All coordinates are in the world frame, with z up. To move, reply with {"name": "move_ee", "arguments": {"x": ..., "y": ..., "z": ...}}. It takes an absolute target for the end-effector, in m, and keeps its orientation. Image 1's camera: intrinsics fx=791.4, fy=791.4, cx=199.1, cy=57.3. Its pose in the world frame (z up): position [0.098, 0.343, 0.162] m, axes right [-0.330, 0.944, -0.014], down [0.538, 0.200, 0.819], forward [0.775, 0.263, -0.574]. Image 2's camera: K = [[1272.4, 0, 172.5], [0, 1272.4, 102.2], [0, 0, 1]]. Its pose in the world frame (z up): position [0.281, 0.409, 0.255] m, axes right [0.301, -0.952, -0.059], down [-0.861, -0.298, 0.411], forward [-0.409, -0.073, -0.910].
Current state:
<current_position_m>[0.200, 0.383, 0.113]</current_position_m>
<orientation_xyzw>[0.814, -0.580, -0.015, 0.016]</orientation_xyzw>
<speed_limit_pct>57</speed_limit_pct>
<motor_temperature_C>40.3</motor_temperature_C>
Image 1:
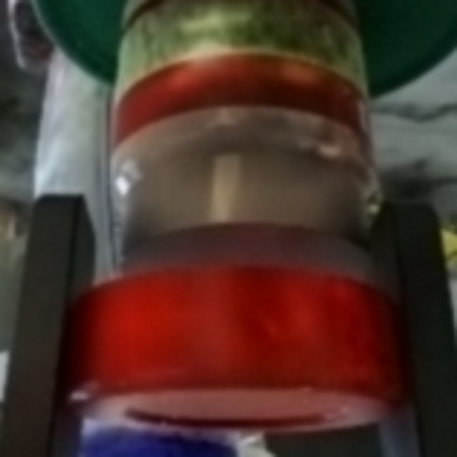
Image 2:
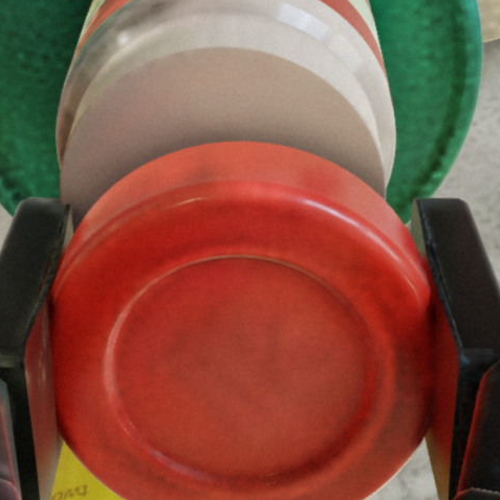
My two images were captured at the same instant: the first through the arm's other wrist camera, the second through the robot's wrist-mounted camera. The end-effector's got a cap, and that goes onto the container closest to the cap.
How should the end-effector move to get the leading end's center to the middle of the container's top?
{"name": "move_ee", "arguments": {"x": 0.209, "y": 0.389, "z": 0.104}}
